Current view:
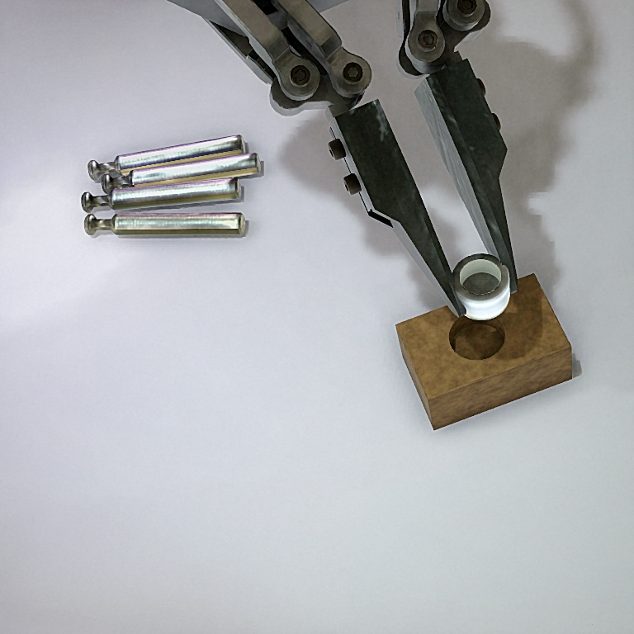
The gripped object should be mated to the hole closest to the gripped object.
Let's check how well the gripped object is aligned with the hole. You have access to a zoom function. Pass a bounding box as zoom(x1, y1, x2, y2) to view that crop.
zoom(410, 280, 590, 460)
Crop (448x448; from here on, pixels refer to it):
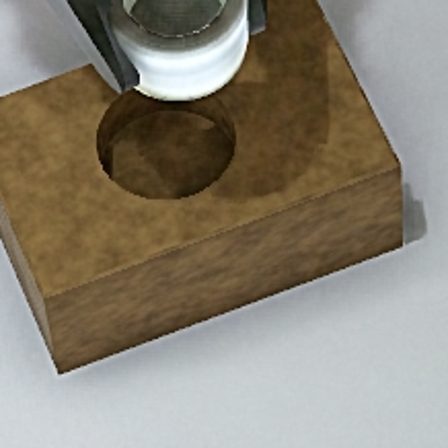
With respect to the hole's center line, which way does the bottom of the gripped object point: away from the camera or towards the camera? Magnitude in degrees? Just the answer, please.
1 degree away
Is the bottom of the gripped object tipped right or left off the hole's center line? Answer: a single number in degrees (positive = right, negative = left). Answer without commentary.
-1
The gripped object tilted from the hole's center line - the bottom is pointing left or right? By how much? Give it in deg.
1 degree left
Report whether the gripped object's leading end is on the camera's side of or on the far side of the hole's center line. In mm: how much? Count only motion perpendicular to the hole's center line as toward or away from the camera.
4.8 mm to the camera's side
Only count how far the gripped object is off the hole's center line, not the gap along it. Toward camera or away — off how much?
4.8 mm toward the camera.
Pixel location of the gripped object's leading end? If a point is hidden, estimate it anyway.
x=179, y=49
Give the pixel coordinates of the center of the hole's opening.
x=165, y=139
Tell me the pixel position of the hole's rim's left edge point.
x=96, y=147
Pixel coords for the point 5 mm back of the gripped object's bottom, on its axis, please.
x=177, y=25
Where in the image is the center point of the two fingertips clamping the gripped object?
x=198, y=74
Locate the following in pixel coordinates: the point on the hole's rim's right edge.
x=235, y=130
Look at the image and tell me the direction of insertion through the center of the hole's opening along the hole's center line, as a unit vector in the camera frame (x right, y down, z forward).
[0.16, 0.51, 0.84]
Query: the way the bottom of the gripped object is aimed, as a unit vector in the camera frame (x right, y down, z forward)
[0.15, 0.51, 0.85]
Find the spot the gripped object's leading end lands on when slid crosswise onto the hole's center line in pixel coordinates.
x=149, y=15
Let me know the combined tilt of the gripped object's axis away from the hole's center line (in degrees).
1
